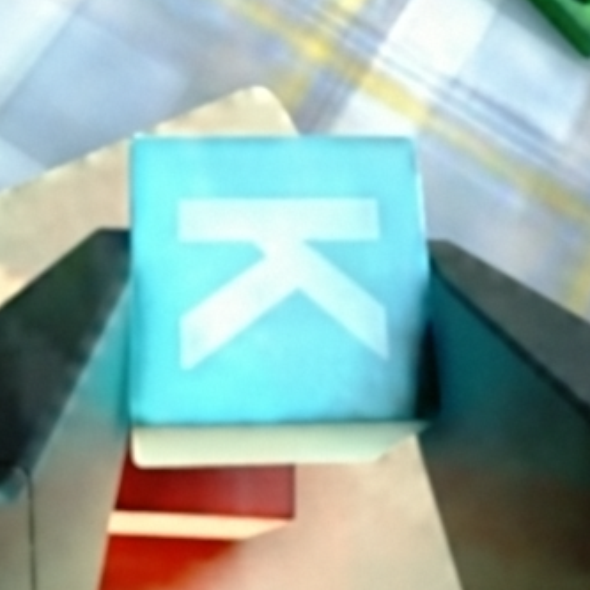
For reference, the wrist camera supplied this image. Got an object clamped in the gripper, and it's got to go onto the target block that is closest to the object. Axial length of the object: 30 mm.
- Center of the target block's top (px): [200, 413]
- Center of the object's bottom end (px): [251, 344]
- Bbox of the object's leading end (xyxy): [133, 231, 376, 467]
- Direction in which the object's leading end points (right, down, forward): [-0.06, 0.31, 0.95]
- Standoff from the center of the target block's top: 27.2 mm
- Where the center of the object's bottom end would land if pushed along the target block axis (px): [206, 390]
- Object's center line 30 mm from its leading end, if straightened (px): [327, 267]
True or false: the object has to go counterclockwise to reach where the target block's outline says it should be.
False.
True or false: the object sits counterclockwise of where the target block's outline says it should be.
True.
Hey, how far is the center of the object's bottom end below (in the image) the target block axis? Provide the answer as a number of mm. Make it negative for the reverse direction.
-3.4
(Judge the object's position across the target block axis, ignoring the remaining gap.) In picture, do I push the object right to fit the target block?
No
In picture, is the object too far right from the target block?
Yes
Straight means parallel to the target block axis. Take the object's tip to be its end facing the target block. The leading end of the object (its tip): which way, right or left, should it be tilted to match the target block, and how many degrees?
Left, 8.9°
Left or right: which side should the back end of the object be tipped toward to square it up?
Right
